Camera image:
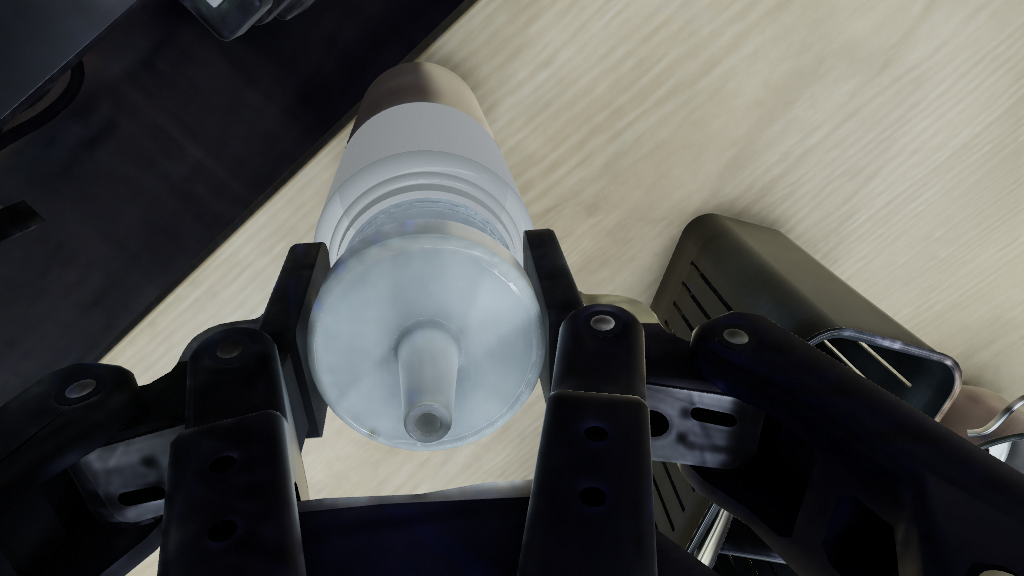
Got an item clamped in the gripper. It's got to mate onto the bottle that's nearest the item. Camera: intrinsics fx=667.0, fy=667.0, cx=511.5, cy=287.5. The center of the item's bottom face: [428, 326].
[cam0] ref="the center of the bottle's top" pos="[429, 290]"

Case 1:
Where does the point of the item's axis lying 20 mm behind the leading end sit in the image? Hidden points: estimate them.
[428, 377]
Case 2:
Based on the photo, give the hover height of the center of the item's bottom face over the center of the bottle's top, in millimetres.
14.2
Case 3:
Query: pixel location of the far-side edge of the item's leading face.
[432, 423]
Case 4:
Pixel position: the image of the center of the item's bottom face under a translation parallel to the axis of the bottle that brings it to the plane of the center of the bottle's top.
[427, 291]
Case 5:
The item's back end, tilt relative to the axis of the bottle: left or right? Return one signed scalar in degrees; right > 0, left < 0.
-1
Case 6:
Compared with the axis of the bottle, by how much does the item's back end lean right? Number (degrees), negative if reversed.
-1
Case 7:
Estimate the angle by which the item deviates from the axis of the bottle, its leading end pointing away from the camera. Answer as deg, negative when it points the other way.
7
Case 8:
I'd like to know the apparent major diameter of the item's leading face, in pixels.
224
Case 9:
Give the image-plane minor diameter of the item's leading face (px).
203
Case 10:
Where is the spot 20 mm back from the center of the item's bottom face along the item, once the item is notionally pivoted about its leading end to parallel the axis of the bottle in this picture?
[431, 390]
